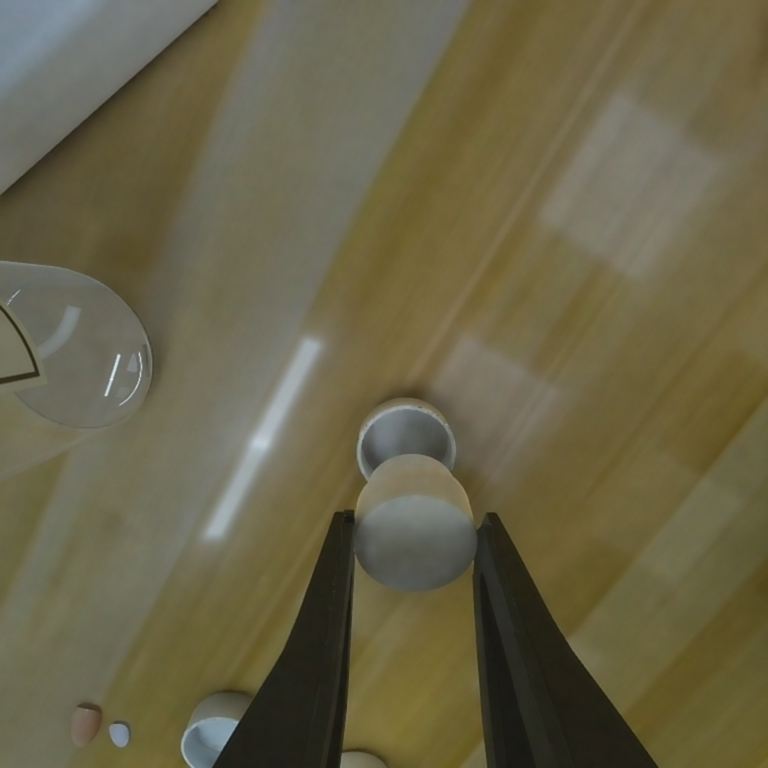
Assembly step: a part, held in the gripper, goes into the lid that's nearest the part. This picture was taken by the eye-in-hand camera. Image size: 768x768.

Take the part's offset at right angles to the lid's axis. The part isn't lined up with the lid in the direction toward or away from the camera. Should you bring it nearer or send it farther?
Nearer
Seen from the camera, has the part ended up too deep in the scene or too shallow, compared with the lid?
Too deep
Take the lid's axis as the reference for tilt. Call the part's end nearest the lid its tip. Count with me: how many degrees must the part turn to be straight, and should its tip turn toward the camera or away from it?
8 degrees, away from the camera.
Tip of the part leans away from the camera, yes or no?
No
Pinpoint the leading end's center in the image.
(411, 492)
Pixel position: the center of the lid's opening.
(406, 453)
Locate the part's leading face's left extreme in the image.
(367, 497)
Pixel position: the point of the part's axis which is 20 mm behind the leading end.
(414, 536)
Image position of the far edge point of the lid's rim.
(412, 494)
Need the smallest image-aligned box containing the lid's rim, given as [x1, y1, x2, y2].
[360, 409, 452, 494]
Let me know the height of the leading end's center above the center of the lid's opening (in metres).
0.0087 m
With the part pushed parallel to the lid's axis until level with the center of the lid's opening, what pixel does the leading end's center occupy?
(409, 480)
